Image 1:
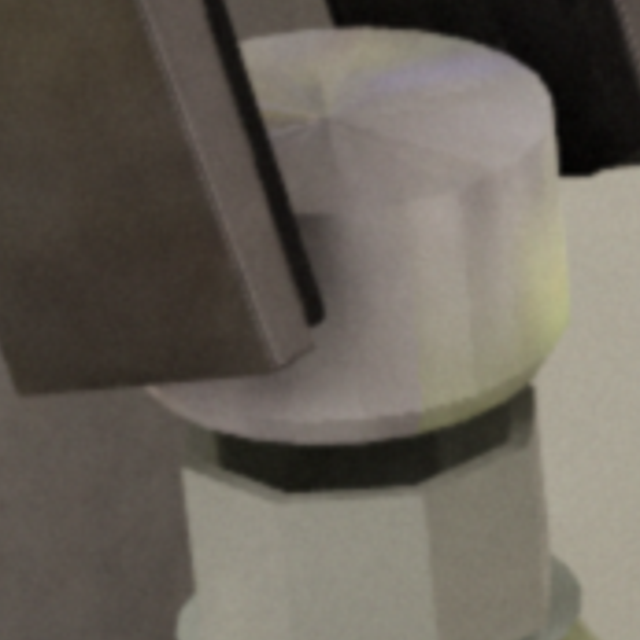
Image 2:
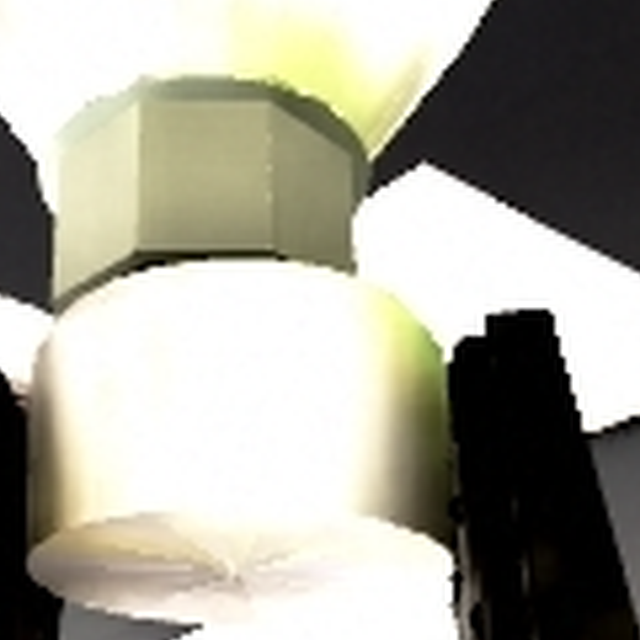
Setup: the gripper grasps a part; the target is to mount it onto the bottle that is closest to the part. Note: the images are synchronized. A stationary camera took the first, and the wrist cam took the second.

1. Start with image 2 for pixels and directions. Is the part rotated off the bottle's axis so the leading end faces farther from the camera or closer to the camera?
Closer

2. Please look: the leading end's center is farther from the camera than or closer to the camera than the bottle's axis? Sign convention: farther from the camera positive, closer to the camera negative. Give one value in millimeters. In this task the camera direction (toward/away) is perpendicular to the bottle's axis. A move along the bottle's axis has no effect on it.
-3

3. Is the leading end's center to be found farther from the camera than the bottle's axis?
No
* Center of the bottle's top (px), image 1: (358, 425)
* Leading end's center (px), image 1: (343, 350)
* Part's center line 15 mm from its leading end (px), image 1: (329, 138)
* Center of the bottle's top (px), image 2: (206, 330)
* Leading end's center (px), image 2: (238, 348)
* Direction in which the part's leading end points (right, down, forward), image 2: [0.01, -0.92, 0.40]
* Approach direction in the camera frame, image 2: [0.01, -0.89, 0.45]
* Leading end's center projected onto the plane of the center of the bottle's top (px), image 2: (237, 306)
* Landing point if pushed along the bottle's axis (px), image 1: (349, 399)
